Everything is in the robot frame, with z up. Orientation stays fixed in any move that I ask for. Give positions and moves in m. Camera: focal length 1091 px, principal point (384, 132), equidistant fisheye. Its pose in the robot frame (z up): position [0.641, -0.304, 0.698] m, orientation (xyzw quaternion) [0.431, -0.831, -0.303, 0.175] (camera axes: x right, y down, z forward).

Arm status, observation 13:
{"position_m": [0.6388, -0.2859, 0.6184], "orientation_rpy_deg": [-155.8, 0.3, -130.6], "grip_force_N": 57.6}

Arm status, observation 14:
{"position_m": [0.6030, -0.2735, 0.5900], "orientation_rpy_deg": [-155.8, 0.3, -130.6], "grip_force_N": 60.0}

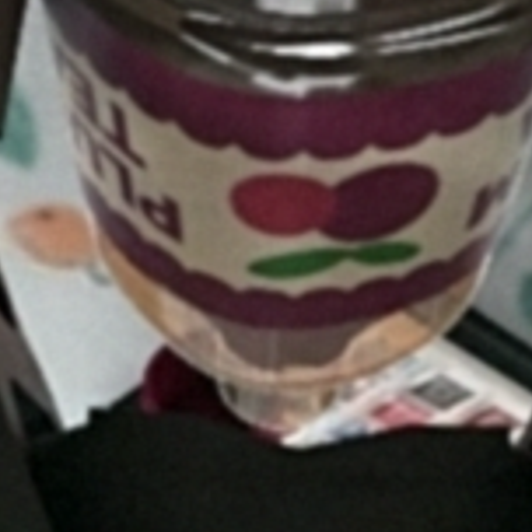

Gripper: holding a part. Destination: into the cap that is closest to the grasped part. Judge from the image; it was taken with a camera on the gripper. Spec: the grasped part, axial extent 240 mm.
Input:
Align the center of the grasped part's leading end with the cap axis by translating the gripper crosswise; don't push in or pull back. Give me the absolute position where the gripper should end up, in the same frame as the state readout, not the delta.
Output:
[0.6120, -0.2631, 0.5863]

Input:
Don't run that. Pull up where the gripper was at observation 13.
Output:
[0.6388, -0.2859, 0.6184]
